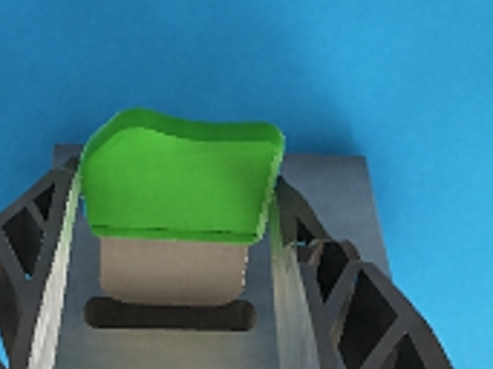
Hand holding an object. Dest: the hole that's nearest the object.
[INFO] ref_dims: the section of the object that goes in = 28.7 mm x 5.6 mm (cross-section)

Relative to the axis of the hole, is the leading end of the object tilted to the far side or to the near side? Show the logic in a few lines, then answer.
Leading end at [170, 304]
30 mm back along its center line: [177, 200]
If it were straight, that would be at [178, 170]
The difference has a component of 26.2 px to the near side
At about 4.03 px/mm, that's 26.2 / 4.03 = 6.5 mm
Its back end leans asin(6.5 / 30) = 13° that way, so its leading end points to the far side
Answer: Far side
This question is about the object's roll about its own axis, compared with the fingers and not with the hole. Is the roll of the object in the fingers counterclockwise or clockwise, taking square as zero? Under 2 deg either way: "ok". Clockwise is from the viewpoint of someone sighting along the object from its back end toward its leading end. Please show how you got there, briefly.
Across its leading end, its midline runs from [113, 302] to [227, 306]
Square in the fingers, that would run from [113, 302] to [227, 307]
So it's rolled about 0°
Answer: ok
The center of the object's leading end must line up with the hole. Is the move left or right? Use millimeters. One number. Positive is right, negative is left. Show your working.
Leading end at [170, 304], hole at [171, 313]
Gap along the axis ≈ 0.5 mm
Pushed straight in, it lands at [170, 306]
Its miss has a component of 1.0 px left
Scale that way ≈ 5.6 px/mm
Offset = 1.0 / 5.6 = 0.2 mm
Answer: 0.2
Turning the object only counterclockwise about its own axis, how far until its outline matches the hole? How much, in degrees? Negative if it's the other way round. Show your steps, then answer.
Across its leading end, its midline runs from [113, 302] to [227, 306]
Matched to the hole, that would run from [113, 303] to [226, 305]
So it's rolled about 1° clockwise
Answer: 1
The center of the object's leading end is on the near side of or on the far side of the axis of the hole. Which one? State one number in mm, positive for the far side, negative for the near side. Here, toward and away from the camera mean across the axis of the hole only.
1.8
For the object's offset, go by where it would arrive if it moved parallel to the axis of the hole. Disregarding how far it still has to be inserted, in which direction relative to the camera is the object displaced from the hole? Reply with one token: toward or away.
away
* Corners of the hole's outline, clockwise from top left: [84, 296], [255, 300], [258, 331], [82, 327]
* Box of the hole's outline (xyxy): [82, 296, 258, 331]
